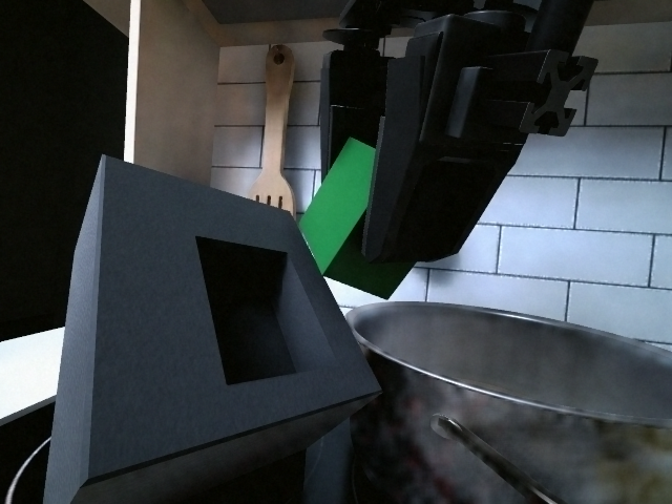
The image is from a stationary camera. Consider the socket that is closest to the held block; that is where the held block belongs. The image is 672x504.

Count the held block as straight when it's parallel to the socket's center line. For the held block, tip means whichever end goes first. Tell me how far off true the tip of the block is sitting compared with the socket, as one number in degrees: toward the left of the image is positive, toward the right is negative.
-6.6°
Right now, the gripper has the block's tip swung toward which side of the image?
Right
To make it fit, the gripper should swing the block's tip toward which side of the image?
Left
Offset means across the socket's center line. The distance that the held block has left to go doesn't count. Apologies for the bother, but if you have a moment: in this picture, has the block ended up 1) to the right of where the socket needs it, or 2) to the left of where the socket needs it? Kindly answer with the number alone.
1
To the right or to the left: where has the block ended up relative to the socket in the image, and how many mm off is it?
To the right, 9.3 mm
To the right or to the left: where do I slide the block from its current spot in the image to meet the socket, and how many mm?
To the left, 9.3 mm
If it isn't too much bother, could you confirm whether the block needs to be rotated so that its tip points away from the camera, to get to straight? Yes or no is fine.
Yes
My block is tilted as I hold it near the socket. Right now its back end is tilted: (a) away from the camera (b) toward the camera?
a
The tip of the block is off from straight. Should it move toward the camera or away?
away
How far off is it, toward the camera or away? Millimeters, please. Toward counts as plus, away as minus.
-32.8 mm
